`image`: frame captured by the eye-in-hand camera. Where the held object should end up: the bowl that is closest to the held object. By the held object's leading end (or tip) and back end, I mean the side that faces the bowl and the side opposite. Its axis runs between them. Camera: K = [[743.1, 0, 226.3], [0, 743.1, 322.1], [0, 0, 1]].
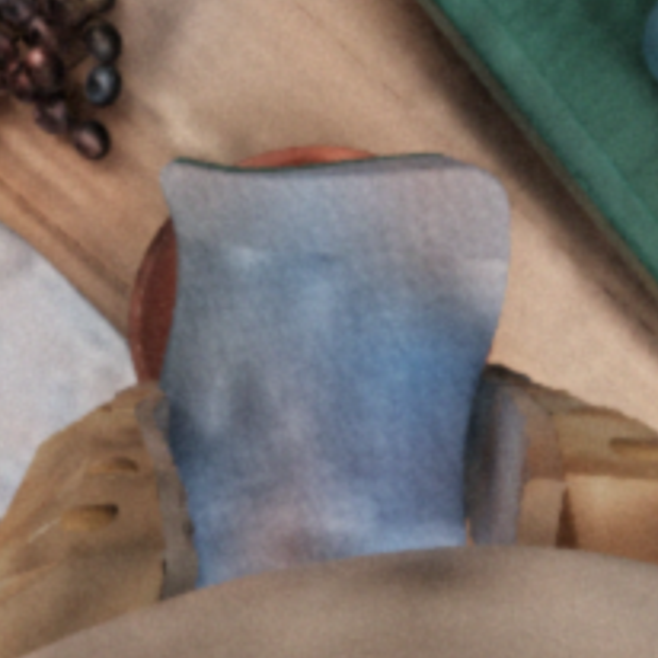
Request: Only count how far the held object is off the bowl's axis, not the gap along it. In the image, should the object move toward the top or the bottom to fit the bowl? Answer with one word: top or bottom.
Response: bottom

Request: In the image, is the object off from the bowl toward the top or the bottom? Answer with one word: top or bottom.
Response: top

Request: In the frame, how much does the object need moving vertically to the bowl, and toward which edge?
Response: 14.8 mm, toward the bottom edge
